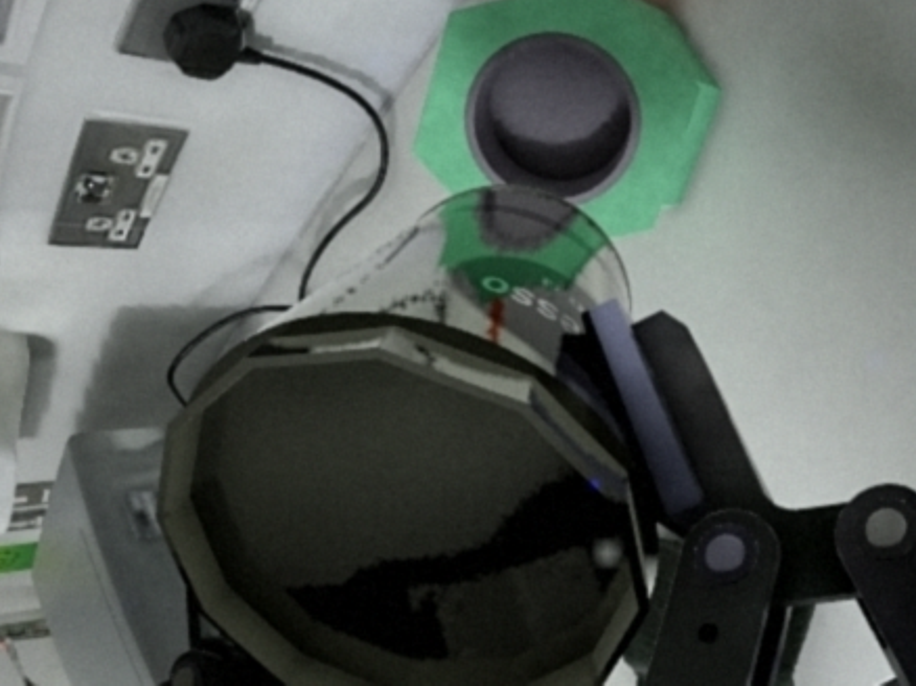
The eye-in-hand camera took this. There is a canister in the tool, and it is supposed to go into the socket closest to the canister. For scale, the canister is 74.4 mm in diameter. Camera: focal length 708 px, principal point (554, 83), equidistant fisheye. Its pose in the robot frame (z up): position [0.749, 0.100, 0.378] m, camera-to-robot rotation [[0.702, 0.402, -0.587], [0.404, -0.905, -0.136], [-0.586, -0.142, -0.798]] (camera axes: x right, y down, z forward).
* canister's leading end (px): (507, 305)
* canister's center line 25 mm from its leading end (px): (495, 331)
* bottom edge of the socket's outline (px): (551, 199)
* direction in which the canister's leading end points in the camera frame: [0.06, 0.01, 1.00]
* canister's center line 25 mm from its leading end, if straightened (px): (490, 340)
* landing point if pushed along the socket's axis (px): (560, 189)
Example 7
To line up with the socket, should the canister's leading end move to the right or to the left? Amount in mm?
4.3 mm left
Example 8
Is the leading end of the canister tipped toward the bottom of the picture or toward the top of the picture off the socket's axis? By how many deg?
6 deg down
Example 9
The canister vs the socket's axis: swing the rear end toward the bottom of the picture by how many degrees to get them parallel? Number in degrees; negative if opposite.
+6
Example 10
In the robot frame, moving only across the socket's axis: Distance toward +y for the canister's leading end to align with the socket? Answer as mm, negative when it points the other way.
+29.4
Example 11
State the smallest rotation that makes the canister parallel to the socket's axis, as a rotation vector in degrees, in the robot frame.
[6, 0, -4]
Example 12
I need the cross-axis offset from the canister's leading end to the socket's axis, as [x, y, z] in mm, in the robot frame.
[-15.0, 29.4, 9.5]
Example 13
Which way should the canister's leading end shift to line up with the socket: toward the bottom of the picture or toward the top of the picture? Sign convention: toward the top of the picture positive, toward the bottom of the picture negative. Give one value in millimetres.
+34.0
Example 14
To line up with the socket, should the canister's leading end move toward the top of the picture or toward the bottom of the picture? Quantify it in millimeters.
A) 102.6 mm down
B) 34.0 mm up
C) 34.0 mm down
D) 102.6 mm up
B
